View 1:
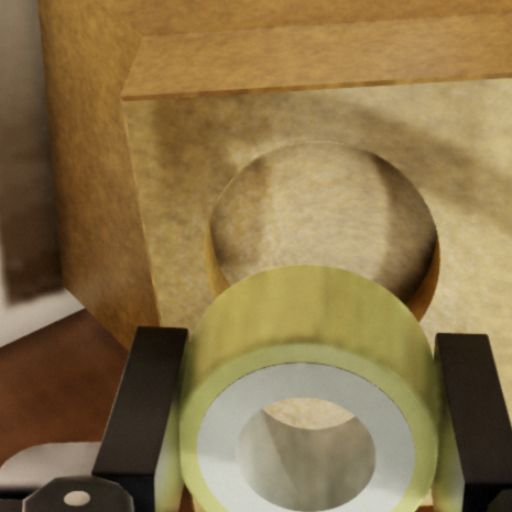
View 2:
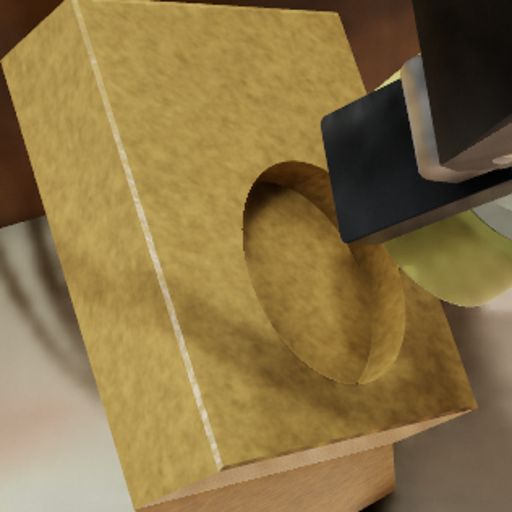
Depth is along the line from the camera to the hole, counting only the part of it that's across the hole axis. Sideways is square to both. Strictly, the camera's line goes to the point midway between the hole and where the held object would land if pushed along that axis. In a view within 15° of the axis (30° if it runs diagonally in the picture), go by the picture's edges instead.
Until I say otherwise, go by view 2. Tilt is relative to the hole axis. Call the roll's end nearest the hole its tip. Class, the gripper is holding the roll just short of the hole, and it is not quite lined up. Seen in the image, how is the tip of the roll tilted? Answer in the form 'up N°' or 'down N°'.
down 5°
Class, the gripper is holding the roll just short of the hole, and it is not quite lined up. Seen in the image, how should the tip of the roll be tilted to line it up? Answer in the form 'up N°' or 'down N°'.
up 5°
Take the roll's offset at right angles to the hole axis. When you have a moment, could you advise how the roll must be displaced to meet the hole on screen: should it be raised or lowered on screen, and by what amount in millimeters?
Lowered, 2.2 mm
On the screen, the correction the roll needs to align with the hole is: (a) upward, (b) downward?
(b) downward
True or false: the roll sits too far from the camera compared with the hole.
True
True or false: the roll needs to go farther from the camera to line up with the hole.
False
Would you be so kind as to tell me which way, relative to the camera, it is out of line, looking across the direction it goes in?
Away from the camera
